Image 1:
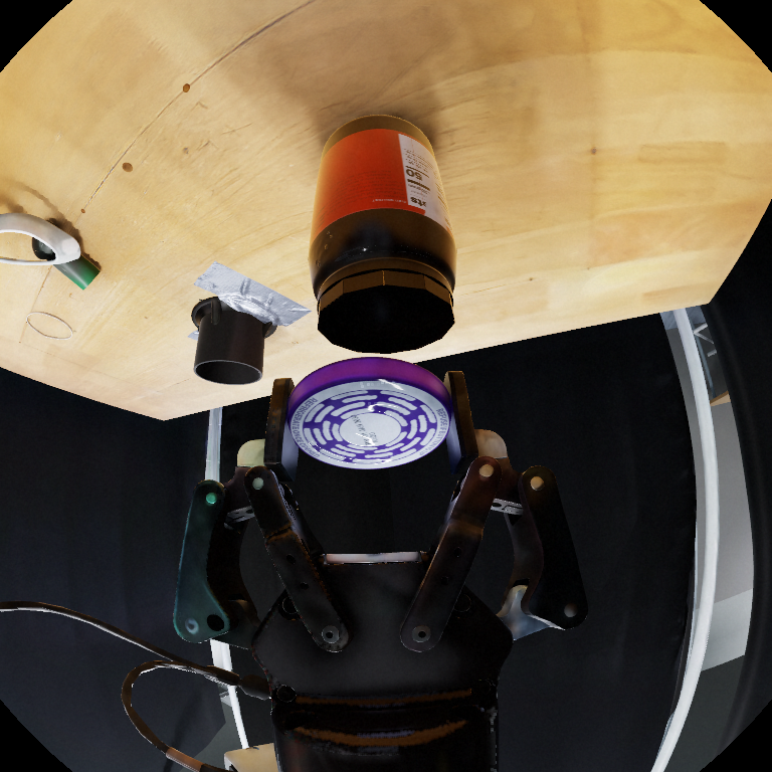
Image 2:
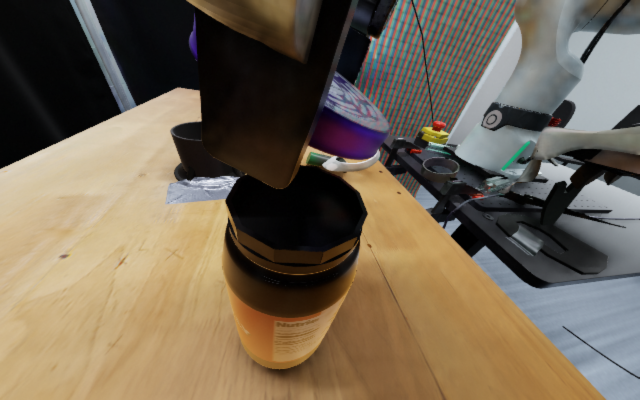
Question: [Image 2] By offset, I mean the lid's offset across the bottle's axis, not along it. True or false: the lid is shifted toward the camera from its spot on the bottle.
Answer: False
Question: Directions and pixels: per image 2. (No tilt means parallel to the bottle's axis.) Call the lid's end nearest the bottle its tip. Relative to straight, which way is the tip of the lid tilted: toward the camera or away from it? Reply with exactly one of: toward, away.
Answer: away
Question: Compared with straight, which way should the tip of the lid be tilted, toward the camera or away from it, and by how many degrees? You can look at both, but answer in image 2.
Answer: Toward the camera, 6.6°
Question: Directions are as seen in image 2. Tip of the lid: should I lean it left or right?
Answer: Right.
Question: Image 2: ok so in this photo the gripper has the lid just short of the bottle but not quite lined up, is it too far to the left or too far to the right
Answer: too far to the left
